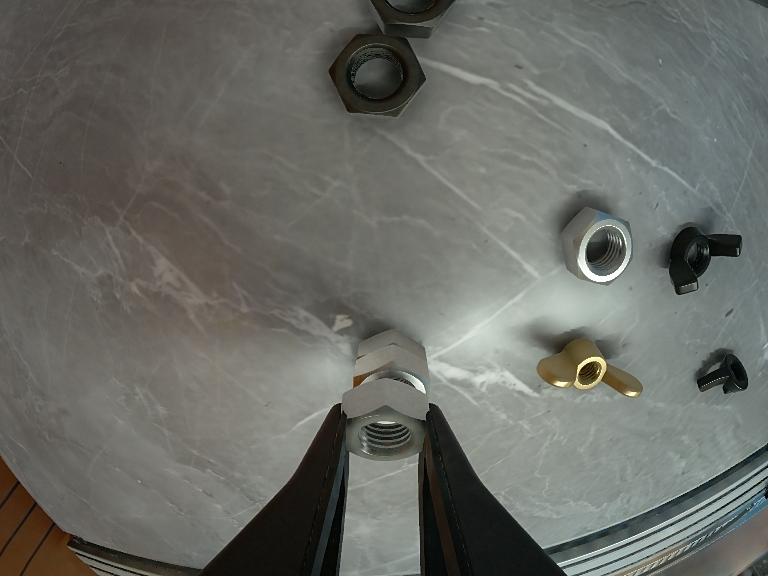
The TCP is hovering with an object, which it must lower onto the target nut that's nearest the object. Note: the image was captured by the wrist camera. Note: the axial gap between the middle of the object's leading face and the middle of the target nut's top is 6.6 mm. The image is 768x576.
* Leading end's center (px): [384, 406]
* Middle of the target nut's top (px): [390, 399]
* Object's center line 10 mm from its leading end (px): [384, 434]
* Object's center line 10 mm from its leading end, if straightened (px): [384, 429]
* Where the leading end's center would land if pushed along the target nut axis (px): [385, 392]
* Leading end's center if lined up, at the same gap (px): [390, 413]
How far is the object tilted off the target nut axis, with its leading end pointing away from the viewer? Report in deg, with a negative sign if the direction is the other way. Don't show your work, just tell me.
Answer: -11
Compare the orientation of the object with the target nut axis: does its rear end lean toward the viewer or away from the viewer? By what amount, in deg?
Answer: 11° away
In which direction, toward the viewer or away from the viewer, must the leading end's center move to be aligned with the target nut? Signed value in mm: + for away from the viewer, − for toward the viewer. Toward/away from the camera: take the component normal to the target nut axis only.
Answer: 2.5
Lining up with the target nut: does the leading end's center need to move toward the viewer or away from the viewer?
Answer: Away
